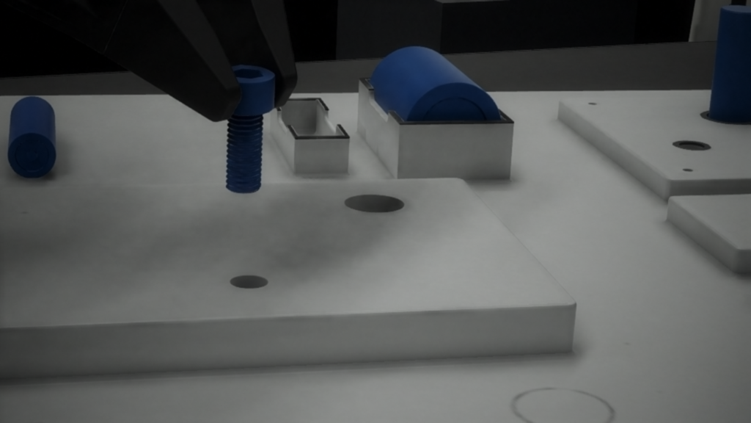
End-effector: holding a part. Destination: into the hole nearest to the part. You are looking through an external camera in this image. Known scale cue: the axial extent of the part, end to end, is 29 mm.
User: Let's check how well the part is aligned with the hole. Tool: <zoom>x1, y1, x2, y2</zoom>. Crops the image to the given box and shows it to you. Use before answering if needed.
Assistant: <zoom>60, 0, 380, 320</zoom>
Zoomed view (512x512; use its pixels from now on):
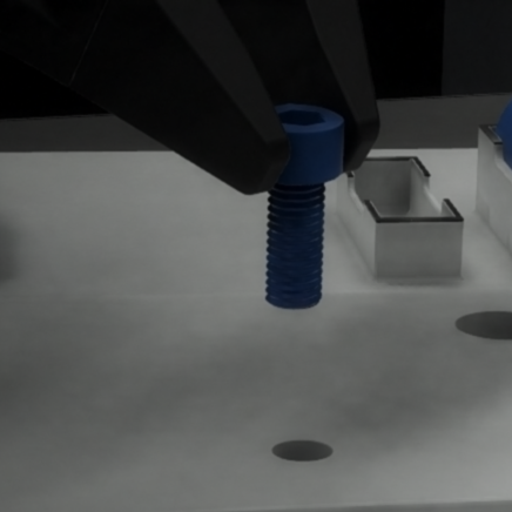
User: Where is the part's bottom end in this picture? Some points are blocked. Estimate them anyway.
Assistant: (293, 300)
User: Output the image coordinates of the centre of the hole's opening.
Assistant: (302, 449)
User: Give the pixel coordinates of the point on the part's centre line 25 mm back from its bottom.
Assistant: (298, 140)
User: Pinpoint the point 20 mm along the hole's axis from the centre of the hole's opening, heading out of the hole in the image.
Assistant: (305, 322)
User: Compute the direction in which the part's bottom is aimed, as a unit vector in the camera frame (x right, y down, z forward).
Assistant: [-0.06, 0.91, 0.40]
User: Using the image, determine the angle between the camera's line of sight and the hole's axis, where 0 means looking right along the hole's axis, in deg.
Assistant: 69.5°
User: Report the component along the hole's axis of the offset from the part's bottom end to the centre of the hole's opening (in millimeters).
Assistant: 22 mm
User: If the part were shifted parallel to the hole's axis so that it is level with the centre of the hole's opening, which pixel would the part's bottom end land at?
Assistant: (290, 440)
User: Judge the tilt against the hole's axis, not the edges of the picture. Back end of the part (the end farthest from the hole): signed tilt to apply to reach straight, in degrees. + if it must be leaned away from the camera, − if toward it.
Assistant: 5.9°
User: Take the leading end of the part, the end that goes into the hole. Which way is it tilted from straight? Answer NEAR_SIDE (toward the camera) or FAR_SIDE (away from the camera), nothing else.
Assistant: FAR_SIDE
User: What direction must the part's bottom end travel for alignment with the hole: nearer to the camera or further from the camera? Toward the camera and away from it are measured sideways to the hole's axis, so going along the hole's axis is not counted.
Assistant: Nearer
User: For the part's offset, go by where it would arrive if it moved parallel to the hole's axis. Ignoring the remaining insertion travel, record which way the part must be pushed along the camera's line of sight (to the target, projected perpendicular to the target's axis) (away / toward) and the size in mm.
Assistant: Toward, 4 mm
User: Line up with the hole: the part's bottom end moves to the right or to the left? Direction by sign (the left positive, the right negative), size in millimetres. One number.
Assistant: -2
